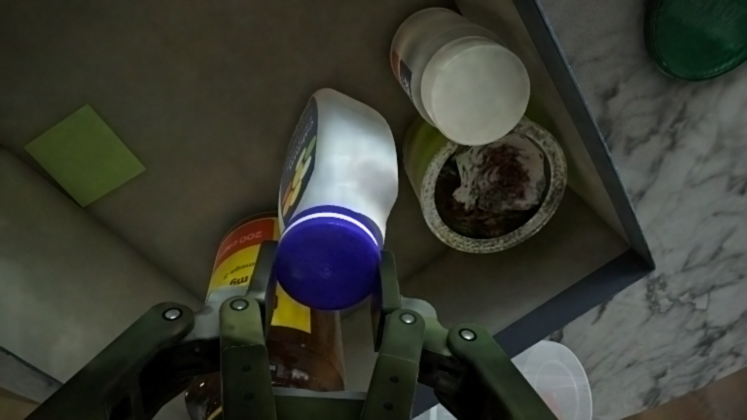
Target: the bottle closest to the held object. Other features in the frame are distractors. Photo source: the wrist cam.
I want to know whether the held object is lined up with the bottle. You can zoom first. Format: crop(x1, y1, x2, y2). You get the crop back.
crop(170, 120, 390, 340)
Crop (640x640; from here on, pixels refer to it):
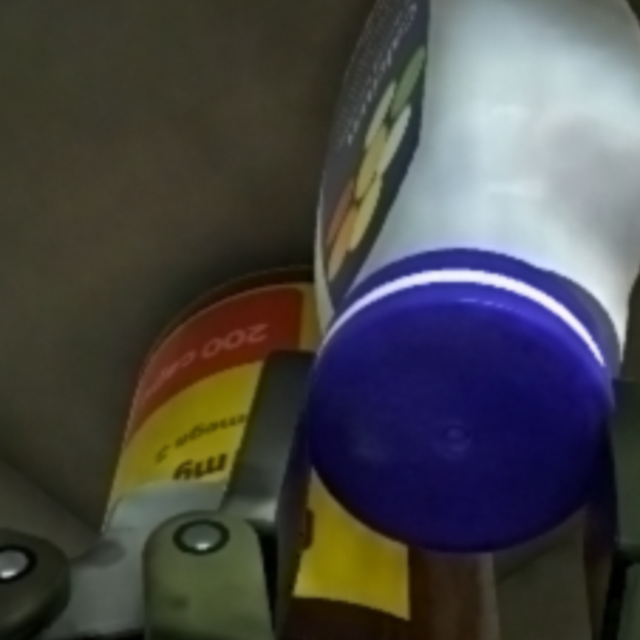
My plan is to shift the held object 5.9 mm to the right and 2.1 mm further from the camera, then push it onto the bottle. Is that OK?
No. Swing the held object's rear end 6.7 degrees to the right, pivoting on its leading end. Then make that move, and guide it straight on.
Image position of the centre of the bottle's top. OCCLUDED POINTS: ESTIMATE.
[507, 366]
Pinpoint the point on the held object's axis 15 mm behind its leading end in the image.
[457, 436]
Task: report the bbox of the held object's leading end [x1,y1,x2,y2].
[319, 247, 610, 493]
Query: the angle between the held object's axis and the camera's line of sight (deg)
31.9 degrees
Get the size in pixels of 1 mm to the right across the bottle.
7.1
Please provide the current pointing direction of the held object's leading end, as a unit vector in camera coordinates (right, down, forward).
[-0.01, -0.46, 0.89]
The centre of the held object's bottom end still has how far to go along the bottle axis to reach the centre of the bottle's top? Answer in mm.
4.3 mm
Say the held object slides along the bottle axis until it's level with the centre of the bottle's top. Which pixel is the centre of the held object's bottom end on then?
[464, 359]
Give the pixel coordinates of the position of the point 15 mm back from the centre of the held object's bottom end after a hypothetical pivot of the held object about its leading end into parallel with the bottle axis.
[471, 438]
